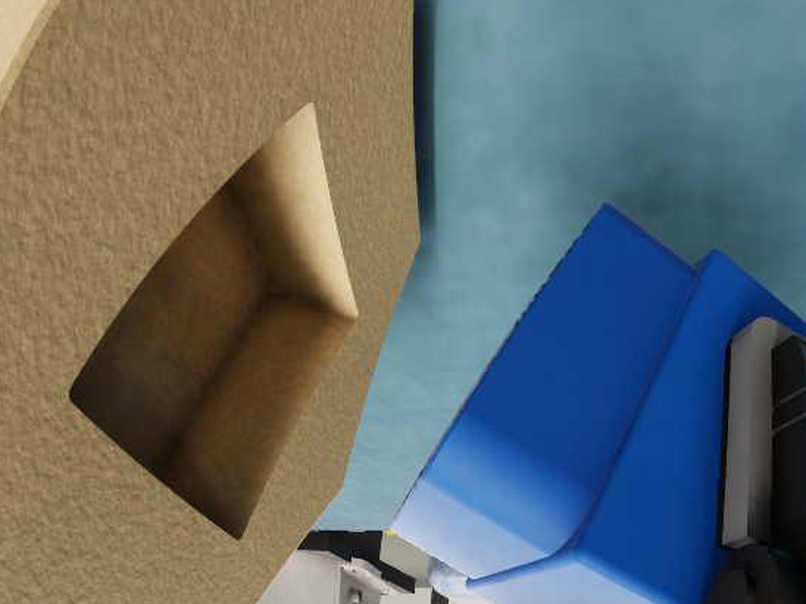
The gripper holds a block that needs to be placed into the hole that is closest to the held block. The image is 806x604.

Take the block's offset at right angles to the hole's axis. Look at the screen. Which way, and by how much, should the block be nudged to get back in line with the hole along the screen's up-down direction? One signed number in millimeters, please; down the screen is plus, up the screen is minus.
+8.1 mm
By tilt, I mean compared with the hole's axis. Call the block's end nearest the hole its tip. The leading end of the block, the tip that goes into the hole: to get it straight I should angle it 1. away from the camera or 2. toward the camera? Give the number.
1
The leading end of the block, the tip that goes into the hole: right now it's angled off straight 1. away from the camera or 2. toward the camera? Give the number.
2
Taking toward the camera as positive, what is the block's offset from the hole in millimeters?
-7.0 mm
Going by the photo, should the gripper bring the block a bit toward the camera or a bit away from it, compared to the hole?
A bit toward the camera, 7.0 mm.
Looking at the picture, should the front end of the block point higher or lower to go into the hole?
lower
